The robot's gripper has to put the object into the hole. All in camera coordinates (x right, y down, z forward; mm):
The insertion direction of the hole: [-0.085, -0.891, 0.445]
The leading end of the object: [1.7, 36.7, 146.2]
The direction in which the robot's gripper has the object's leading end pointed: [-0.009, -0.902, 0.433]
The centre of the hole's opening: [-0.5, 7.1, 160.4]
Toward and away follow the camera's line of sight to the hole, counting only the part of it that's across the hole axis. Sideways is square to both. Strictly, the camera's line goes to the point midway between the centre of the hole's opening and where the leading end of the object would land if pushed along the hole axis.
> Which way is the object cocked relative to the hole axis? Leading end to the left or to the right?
right

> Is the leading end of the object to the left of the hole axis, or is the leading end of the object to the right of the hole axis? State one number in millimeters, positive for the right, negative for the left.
-1

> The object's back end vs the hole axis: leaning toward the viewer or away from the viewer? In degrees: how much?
away, 1°

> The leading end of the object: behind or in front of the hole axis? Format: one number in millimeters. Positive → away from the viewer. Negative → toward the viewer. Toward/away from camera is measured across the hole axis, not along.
0
